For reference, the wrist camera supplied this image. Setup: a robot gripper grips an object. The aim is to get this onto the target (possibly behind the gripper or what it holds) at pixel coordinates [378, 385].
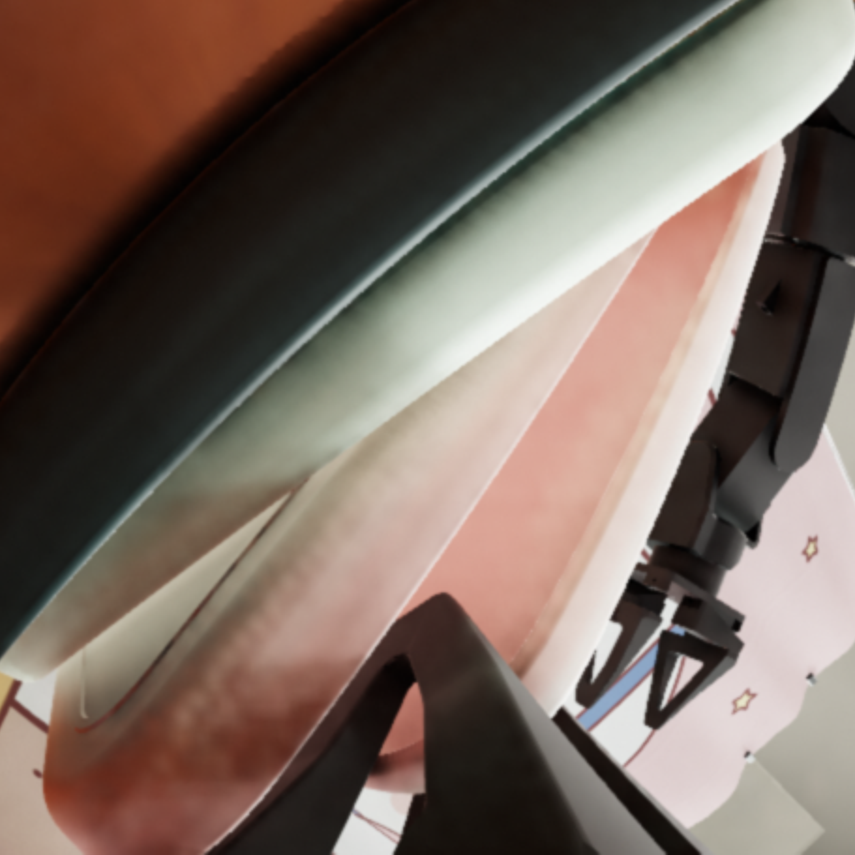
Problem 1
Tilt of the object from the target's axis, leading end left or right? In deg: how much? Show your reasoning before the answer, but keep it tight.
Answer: Leading end at (480, 359)
10 mm back along its center line: (500, 383)
If it were straight, that would be at (500, 383)
The difference has a component of 0.3 px right
At about 3.21 px/mm, that's 0.3 / 3.21 = 0.1 mm
Its tail end leans asin(0.1 / 10) = 1° that way, so its leading end points left
Final answer: left, 1°
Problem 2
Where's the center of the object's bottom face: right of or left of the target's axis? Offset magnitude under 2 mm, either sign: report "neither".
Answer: right
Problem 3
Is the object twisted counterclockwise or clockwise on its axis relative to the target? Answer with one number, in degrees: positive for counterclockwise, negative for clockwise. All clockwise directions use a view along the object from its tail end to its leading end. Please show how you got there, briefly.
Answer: Across its leading end, its midline runs from (230, 695) to (613, 184)
Matched to the target, that would run from (224, 688) to (623, 178)
So it's rolled about 3° clockwise
Final answer: -3
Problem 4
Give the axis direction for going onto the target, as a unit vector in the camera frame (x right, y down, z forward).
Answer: [-0.63, -0.71, -0.31]
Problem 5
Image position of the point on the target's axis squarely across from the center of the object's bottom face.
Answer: (422, 432)
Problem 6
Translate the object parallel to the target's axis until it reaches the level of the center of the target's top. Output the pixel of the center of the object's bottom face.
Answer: (441, 314)
